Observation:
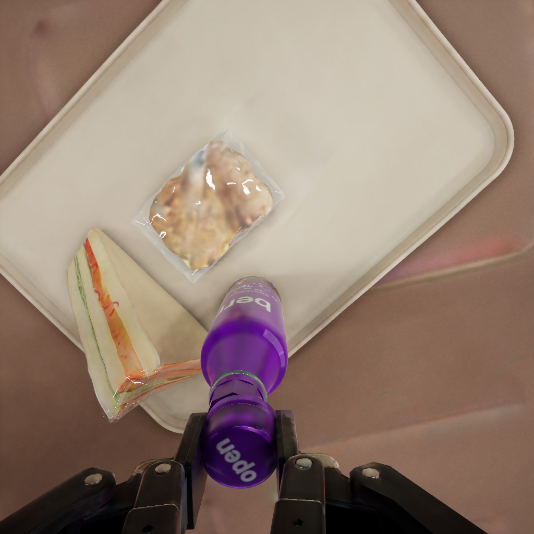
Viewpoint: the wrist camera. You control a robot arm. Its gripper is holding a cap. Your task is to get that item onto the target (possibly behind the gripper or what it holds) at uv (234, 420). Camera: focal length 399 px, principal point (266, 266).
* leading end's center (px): (242, 426)
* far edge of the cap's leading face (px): (237, 457)
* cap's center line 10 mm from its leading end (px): (240, 444)
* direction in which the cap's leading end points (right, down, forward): [-0.01, -0.26, 0.96]
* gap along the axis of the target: 4.0 mm
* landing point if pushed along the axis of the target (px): (243, 421)
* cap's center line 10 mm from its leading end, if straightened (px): (240, 441)

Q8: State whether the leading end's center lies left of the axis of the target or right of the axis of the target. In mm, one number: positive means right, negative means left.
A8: 3.4

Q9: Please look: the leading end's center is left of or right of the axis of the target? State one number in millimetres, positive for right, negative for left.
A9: 3.4

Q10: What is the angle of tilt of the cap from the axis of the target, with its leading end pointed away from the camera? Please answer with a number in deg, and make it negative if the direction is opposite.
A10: -6

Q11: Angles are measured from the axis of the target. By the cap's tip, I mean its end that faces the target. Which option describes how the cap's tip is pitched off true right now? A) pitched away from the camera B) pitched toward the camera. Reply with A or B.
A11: B

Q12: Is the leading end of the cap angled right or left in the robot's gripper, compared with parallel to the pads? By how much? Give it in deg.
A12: 1° right
